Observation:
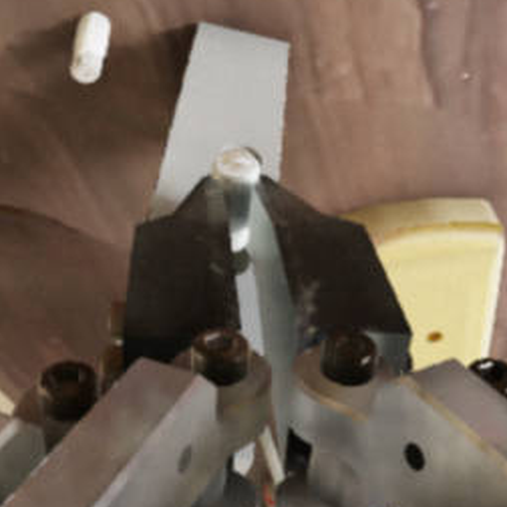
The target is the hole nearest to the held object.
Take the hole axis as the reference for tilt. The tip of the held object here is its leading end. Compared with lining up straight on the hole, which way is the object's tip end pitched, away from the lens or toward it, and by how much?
Away from the lens, 3°
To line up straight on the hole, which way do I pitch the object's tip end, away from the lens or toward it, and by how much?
Toward the lens, 3°
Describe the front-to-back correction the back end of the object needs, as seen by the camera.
Leaning away from the camera
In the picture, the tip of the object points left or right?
right
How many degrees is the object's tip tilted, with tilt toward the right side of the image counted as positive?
9°
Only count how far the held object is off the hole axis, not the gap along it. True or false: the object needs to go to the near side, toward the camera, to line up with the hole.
True
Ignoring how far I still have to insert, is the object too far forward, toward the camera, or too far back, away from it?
It's too far back.
